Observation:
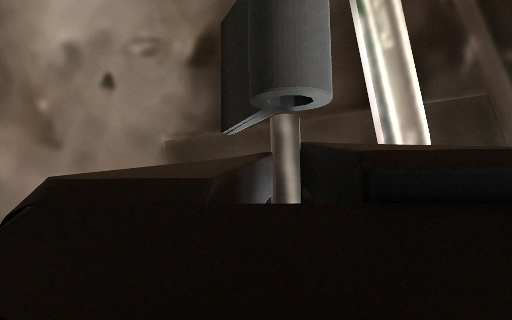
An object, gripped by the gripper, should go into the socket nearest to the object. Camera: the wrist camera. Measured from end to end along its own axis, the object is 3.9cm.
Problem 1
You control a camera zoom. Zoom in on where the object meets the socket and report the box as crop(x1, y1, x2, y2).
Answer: crop(190, 60, 340, 210)
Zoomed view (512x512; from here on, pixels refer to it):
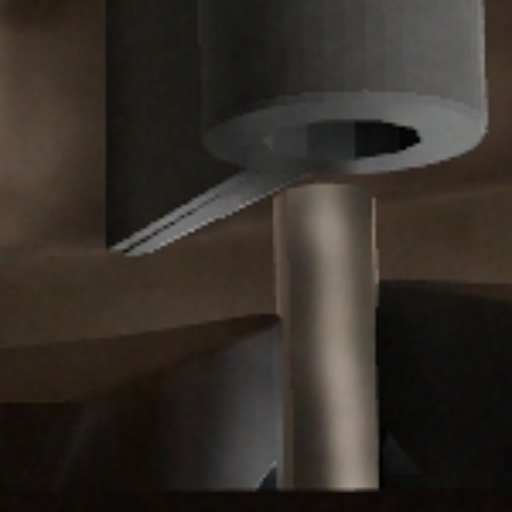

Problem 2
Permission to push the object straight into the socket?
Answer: Not yet. Tilt the object's rear end 5° away from the camera, pivoting on its leading end. Move the object 1.5 mm right and 8.6 mm toward the camera. Then slide it straight in.
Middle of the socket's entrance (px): (342,140)
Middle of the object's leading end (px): (323,198)
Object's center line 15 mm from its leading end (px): (329,384)
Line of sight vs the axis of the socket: 75°
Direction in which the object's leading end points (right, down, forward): [-0.02, -0.98, 0.22]
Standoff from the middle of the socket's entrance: 2.3 mm
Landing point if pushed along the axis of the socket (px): (323,169)
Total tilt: 5°
